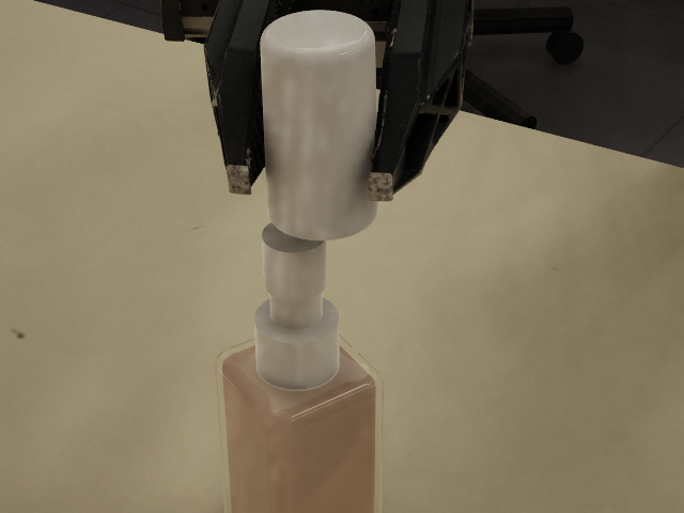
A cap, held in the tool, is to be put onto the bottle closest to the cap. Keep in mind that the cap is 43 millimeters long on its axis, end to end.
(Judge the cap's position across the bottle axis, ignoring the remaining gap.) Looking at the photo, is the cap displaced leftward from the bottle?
No
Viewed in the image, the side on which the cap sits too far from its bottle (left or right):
Right
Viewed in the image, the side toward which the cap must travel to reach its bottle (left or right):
Left
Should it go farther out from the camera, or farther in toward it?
Farther out from the camera, 3 mm.
